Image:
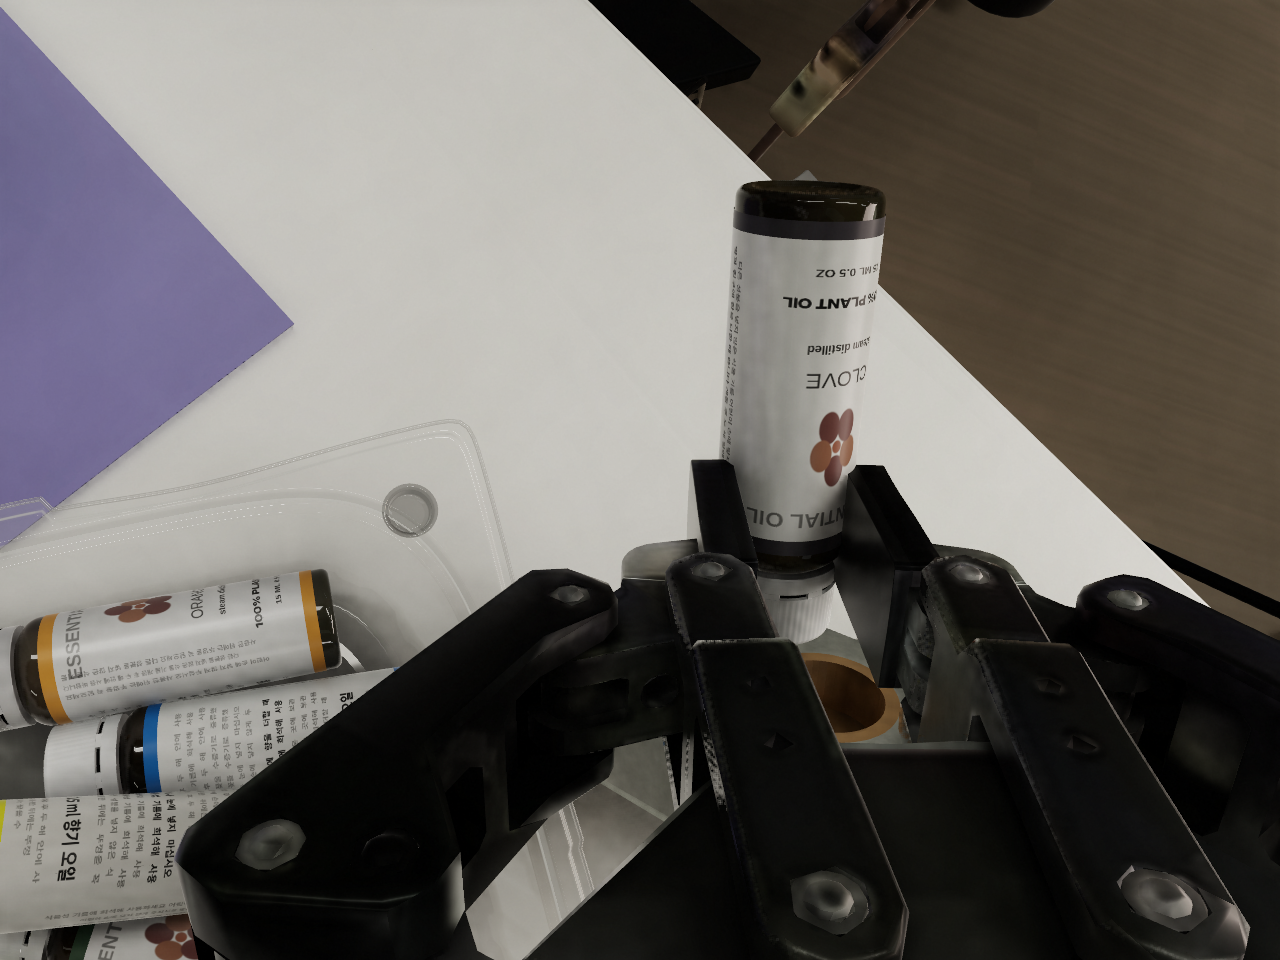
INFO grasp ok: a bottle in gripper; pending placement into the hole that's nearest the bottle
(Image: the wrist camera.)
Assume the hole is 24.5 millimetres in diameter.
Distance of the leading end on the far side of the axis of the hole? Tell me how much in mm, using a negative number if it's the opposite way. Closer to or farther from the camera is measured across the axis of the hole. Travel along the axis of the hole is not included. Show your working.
Leading end at (772, 616), hole at (824, 694)
Gap along the axis ≈ 22.5 mm
Pushed straight in, it lands at (761, 713)
Its miss has a component of 29.3 px toward the camera
Scale that way ≈ 2.96 px/mm
Offset = 29.3 / 2.96 = 9.9 mm
So: -9.9

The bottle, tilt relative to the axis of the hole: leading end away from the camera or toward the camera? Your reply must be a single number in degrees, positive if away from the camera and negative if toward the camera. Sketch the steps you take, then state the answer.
If it were straight, the bottle would be seen about 59° from end-on
It's seen about 59° from end-on
Its rear end leans 59 - 59 = 0°
So: 0

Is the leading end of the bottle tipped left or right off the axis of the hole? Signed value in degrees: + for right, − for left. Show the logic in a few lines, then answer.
Leading end at (772, 616)
50 mm back along its center line: (794, 361)
If it were straight, that would be at (800, 361)
The difference has a component of 5.6 px left
At about 5.99 px/mm, that's 5.6 / 5.99 = 0.9 mm
Its rear end leans asin(0.9 / 50) = 1° that way, so its leading end points right
So: 1

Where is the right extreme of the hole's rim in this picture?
(885, 704)

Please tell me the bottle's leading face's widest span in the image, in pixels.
114 px

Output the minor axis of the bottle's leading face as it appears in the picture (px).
58 px

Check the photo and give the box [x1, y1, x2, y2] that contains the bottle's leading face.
[716, 588, 829, 647]

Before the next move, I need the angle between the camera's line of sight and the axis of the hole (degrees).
55 degrees

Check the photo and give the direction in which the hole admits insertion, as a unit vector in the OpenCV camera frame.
[-0.04, 0.92, 0.40]

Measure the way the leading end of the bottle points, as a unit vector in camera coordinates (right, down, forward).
[-0.02, 0.92, 0.39]
